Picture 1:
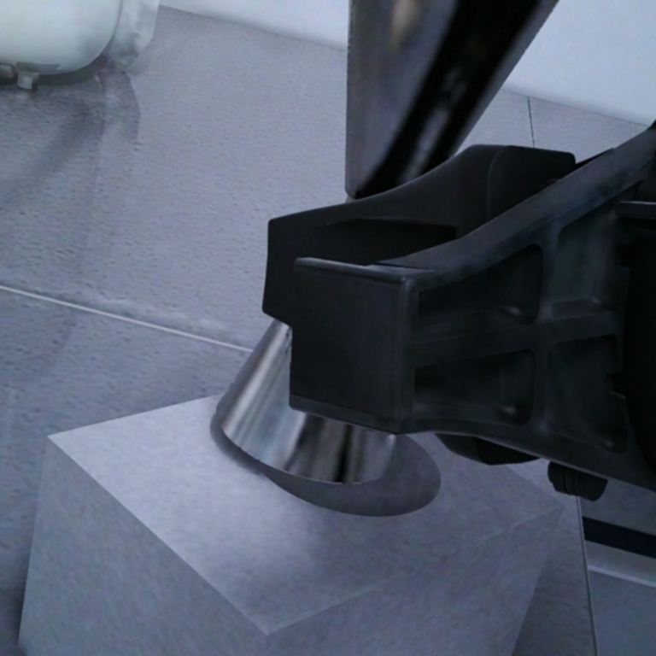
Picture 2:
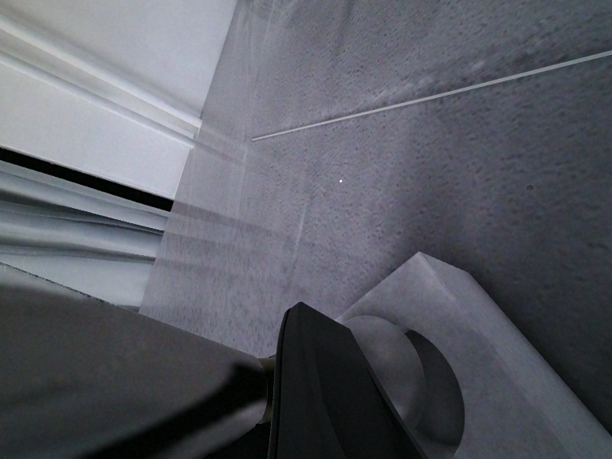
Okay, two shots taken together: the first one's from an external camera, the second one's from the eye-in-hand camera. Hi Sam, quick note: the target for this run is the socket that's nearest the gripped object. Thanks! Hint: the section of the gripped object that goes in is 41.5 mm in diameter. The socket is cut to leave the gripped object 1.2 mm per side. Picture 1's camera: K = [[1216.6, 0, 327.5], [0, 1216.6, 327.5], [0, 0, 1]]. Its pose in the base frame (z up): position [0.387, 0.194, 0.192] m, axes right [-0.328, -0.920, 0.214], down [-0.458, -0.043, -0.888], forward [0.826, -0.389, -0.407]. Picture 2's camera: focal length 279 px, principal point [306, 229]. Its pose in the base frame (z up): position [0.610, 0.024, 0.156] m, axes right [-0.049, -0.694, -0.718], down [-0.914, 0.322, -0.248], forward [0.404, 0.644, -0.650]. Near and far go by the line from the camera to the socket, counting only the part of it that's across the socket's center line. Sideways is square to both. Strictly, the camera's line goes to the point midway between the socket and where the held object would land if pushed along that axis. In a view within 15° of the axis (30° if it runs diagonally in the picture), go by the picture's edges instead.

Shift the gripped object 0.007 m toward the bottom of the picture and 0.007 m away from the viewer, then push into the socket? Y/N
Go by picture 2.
No. That move goes the wrong way. Swing the gripped object's back end 5° away from the viewer, pivoting on its leading end. Move the gripped object 0.007 m toward the bottom of the picture and 0.007 m toward the viewer. Then push it straight in.
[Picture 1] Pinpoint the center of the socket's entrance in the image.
[345, 458]
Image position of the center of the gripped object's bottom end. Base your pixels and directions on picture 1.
[306, 432]
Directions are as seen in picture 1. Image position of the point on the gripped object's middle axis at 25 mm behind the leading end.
[338, 333]
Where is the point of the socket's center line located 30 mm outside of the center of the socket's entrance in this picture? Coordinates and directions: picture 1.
[376, 339]
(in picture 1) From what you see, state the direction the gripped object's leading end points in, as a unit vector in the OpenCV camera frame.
[-0.28, 0.89, 0.36]
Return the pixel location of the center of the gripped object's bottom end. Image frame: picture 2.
[368, 374]
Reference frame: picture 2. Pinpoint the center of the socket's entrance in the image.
[395, 391]
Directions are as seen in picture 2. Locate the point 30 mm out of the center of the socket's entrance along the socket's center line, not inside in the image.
[341, 405]
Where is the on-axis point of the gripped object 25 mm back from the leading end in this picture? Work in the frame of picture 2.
[327, 379]
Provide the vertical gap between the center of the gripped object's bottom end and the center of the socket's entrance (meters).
0.003
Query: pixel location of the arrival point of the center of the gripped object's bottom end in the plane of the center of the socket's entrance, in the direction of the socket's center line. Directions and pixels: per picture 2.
[373, 373]
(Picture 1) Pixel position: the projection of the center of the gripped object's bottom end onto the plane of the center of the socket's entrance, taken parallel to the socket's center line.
[303, 445]
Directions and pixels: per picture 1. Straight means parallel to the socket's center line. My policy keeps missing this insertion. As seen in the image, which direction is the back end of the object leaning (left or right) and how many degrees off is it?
Right, 4 degrees
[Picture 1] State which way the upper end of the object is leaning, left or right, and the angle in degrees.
Right, 4 degrees
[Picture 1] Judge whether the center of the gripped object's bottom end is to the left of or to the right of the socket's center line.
Left
